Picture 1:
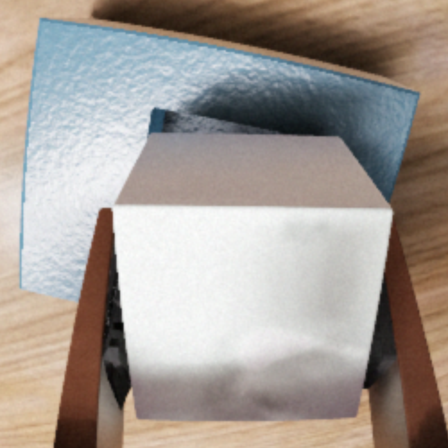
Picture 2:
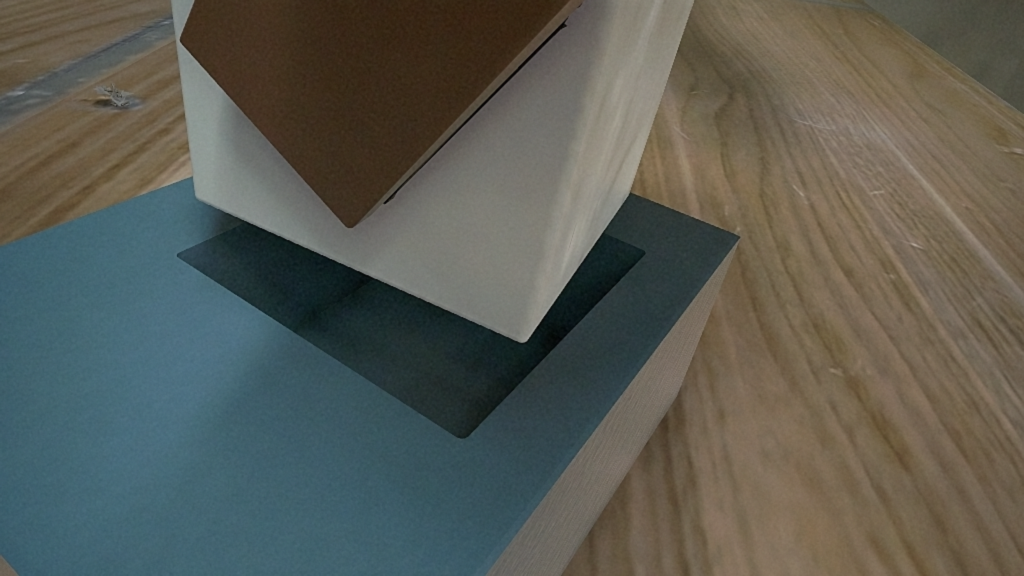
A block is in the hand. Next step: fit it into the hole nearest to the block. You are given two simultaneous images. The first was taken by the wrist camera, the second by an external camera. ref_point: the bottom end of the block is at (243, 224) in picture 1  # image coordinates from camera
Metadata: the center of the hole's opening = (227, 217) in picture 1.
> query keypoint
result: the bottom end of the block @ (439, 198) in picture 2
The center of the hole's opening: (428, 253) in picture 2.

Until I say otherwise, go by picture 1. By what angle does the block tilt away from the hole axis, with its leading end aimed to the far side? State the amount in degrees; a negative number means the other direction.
-3
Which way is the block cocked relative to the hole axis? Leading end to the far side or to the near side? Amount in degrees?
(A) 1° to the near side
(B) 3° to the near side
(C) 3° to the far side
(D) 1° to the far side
B
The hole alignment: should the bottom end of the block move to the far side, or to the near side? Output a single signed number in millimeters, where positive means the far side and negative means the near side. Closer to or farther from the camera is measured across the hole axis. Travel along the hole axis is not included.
1.4
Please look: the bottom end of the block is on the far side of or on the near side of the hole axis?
Near side
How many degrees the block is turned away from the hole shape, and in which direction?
10° counterclockwise
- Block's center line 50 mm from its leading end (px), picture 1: (250, 327)
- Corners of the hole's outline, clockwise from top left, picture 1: (151, 107), (340, 145), (295, 314), (127, 282)
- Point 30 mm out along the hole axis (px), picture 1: (221, 260)
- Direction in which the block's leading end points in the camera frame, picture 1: [-0.07, -0.40, 0.91]
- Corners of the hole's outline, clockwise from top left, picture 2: (173, 254), (409, 148), (647, 251), (463, 441)
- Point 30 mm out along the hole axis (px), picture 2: (435, 79)
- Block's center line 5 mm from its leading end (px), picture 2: (443, 172)
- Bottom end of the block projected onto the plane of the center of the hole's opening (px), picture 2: (437, 238)
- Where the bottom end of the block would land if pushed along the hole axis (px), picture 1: (243, 215)
